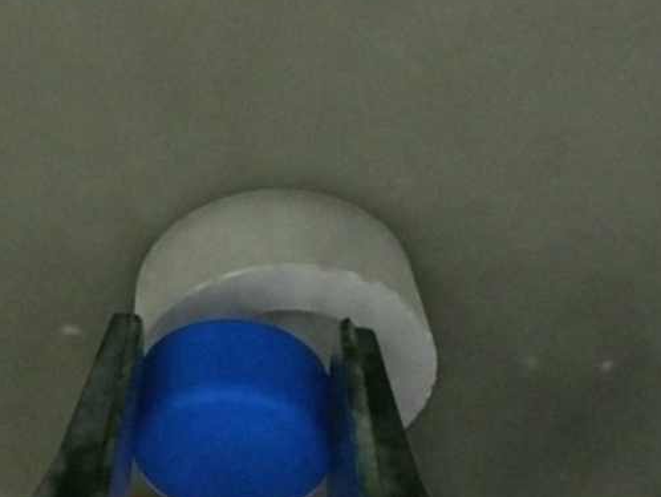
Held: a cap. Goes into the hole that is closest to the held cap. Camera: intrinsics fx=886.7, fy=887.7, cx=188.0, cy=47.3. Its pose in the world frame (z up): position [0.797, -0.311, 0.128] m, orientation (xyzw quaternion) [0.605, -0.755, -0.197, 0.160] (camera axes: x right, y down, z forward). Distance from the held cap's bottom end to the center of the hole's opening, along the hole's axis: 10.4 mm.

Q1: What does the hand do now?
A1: Swing the cap's tail end 4 degrees right, pivoting on its leading end. Move the cap 9 mm right and 12 mm away from the camera. Then slide it straight in.
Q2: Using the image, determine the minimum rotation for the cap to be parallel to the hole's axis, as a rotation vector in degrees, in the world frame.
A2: [4, 0, 0]
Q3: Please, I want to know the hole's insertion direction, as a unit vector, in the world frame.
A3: [0.00, 0.00, -1.00]
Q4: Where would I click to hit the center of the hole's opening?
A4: (283, 380)
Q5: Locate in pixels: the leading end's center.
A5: (233, 386)
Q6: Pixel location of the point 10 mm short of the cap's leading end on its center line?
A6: (231, 441)
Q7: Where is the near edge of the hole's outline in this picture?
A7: (278, 309)
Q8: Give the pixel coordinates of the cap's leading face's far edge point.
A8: (240, 448)
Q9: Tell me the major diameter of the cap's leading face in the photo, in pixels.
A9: 193
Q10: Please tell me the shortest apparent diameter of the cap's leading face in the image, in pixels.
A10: 129
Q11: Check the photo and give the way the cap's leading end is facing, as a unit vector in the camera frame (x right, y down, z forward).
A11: [0.07, -0.50, 0.86]
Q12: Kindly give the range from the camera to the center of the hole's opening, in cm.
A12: 16.9 cm
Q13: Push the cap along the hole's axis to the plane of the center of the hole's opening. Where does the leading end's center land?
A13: (230, 337)
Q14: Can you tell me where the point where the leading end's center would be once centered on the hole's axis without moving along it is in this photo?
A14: (289, 431)
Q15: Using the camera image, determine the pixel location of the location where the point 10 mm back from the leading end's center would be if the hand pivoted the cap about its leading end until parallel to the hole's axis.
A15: (236, 441)
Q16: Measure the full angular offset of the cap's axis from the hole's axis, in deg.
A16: 4
